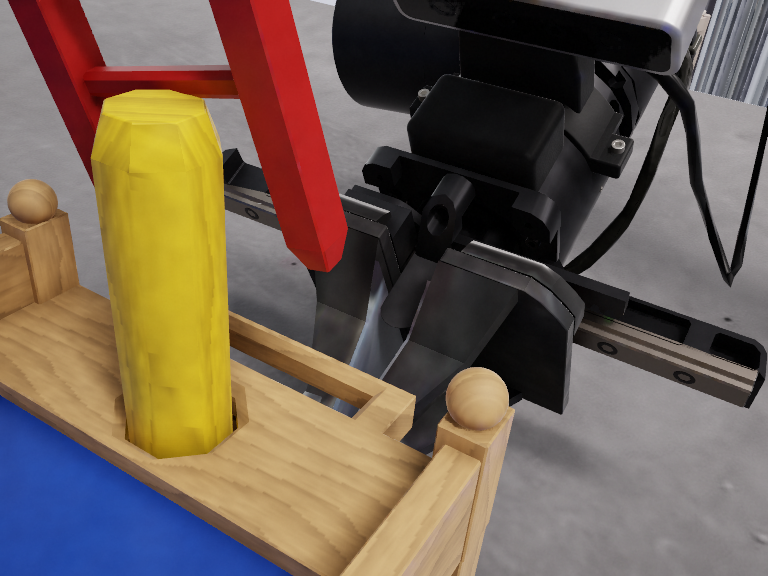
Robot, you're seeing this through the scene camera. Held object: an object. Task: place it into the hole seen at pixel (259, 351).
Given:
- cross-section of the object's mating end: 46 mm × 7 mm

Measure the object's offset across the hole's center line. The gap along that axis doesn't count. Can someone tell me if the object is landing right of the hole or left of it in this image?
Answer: It's landing left of it.
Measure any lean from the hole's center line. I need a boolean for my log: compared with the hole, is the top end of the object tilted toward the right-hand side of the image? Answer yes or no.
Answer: no
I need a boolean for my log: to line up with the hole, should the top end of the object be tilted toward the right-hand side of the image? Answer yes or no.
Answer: yes
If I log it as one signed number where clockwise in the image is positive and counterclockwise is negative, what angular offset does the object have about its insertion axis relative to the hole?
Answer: -2°
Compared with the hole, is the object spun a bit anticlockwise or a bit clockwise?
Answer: anticlockwise
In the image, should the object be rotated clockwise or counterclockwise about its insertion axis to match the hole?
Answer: clockwise
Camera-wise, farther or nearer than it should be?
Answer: Nearer
